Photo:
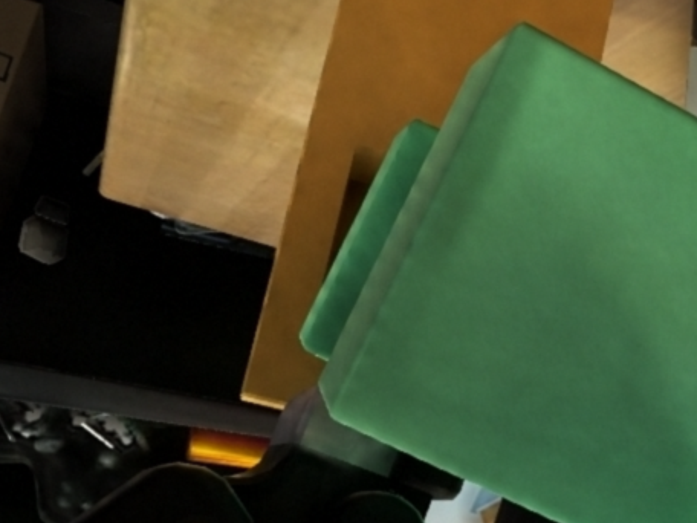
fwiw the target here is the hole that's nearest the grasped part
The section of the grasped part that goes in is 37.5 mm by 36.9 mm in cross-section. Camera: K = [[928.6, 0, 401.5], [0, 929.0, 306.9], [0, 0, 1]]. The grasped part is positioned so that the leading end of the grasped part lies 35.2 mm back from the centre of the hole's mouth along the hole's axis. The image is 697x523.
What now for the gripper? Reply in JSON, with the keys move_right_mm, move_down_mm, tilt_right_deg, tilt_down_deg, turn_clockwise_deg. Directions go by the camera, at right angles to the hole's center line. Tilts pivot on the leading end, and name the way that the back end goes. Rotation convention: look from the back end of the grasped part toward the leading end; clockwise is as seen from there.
{"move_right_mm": 3.4, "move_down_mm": -11.0, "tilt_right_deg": 1, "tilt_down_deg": -10, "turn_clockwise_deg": -12}

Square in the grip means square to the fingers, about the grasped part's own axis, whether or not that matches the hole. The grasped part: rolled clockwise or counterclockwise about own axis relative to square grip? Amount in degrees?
2 degrees clockwise

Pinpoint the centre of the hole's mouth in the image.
(428, 257)

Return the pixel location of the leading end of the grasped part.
(448, 285)

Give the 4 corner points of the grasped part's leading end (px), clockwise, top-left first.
(396, 132), (594, 235), (499, 432), (296, 337)

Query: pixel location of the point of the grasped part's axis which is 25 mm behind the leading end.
(485, 291)

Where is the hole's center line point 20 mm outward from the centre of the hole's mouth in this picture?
(448, 238)

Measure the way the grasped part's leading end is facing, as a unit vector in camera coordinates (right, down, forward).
[-0.15, -0.06, 0.99]

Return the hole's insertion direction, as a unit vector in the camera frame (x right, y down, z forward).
[-0.16, 0.12, 0.98]

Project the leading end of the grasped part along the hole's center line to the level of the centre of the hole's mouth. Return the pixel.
(411, 310)

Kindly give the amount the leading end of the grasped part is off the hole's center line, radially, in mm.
12
